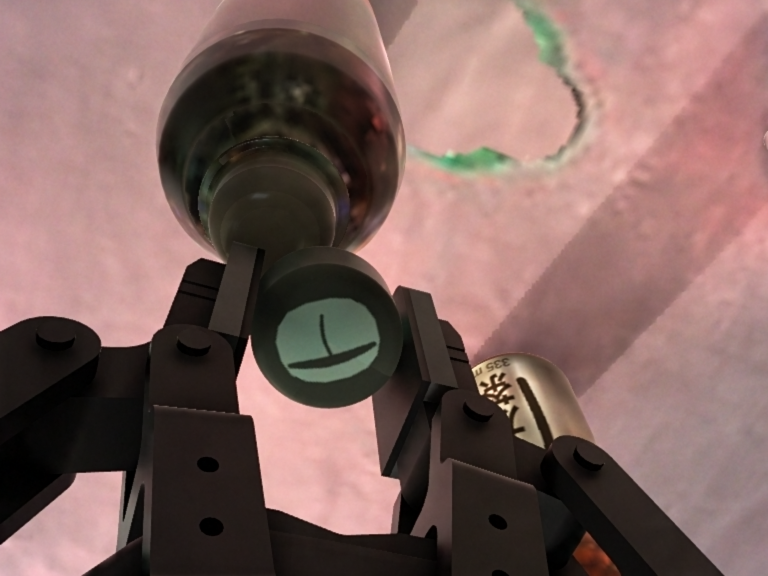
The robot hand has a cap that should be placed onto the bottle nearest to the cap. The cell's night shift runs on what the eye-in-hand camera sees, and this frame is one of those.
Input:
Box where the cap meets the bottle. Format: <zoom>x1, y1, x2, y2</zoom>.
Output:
<zoom>190, 110, 530, 450</zoom>
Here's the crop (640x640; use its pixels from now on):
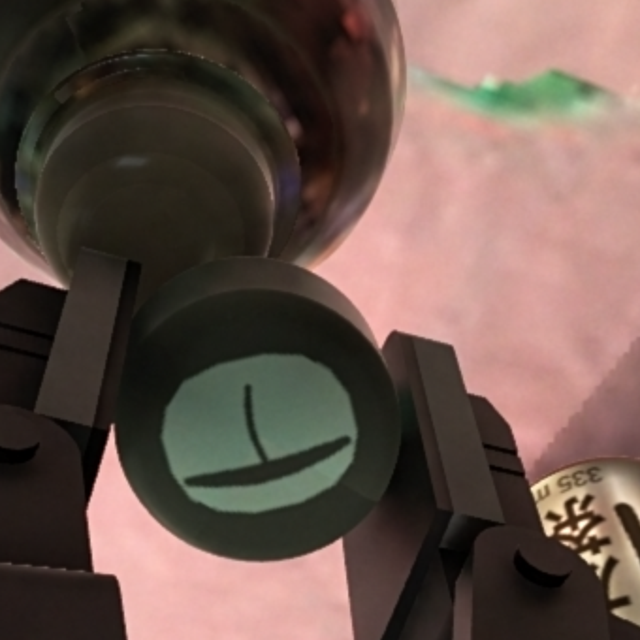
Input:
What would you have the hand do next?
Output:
Swing the cap's back end 3° left and 11° to the far side, pivoting on its leading end. Move the cap 12.3 mm left and 12.6 mm to the near side. Then guide it straight on.
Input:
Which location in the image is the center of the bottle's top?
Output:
[150, 241]
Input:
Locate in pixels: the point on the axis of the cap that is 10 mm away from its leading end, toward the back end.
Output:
[255, 416]
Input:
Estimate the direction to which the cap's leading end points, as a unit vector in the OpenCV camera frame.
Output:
[-0.13, -0.31, 0.94]
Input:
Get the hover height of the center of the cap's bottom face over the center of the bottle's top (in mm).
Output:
6.1
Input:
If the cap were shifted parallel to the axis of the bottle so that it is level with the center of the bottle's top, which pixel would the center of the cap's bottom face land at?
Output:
[251, 355]
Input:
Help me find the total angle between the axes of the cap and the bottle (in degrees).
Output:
11
